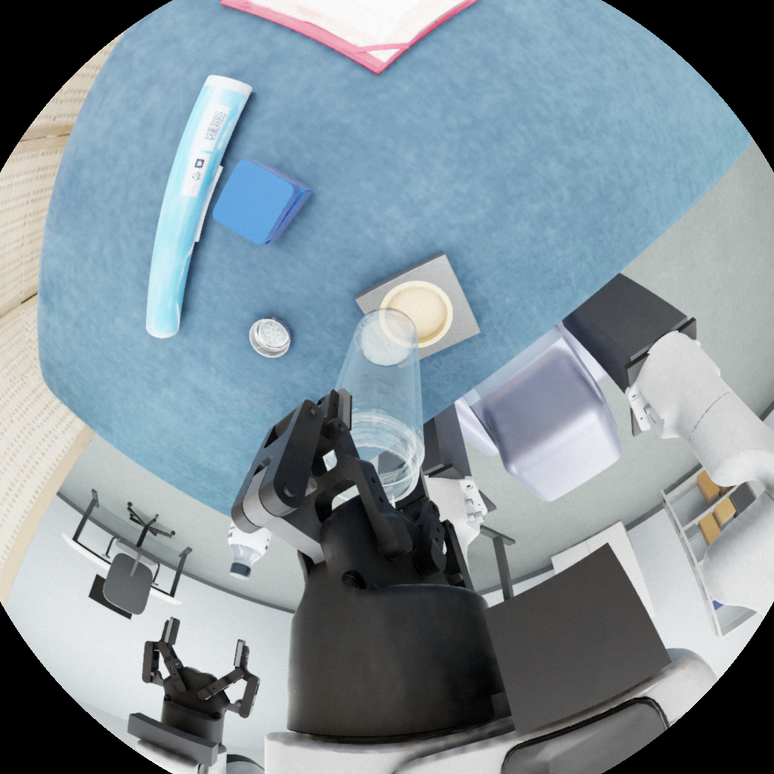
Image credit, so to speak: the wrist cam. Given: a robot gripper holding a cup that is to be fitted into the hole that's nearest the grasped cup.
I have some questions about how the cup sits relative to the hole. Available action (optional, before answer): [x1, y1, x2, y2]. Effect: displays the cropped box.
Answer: [250, 200, 560, 510]
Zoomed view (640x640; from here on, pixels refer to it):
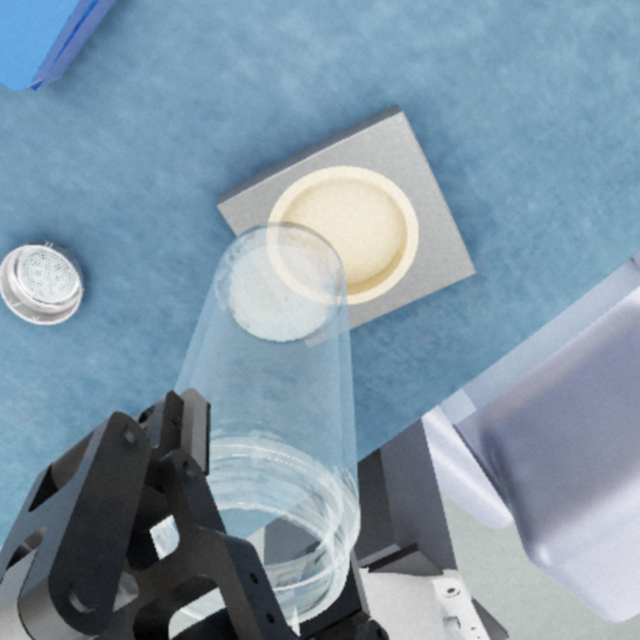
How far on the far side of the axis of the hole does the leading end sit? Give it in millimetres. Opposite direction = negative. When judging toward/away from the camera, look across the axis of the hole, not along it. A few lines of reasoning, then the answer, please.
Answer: Leading end at [281, 280], hole at [342, 239]
Gap along the axis ≈ 7.0 mm
Pushed straight in, it lands at [281, 274]
Its miss has a component of 29.7 px farther from the camera
Scale that way ≈ 1.71 px/mm
Offset = 29.7 / 1.71 = 17.4 mm
=> 17.4
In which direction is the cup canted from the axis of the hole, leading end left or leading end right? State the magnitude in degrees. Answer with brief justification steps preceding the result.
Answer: Leading end at [281, 280]
50 mm back along its center line: [275, 327]
If it were straight, that would be at [280, 331]
The difference has a component of 5.3 px left
At about 2.2 px/mm, that's 5.3 / 2.2 = 2.4 mm
Its rear end leans asin(2.4 / 50) = 3° that way, so its leading end points right
=> right, 3°
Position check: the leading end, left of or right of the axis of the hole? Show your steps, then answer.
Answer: Leading end at [281, 280], hole at [342, 239]
Gap along the axis ≈ 7.0 mm
Pushed straight in, it lands at [281, 274]
Its miss has a component of 64.5 px left
Scale that way ≈ 1.91 px/mm
Offset = 64.5 / 1.91 = 33.8 mm
=> left
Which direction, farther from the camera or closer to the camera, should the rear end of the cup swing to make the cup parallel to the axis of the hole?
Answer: farther
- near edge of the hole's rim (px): [338, 177]
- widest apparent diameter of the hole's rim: 130 px
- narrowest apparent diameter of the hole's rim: 118 px
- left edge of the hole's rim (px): [277, 244]
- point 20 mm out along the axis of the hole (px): [346, 255]
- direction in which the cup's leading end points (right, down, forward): [0.05, -0.57, 0.82]
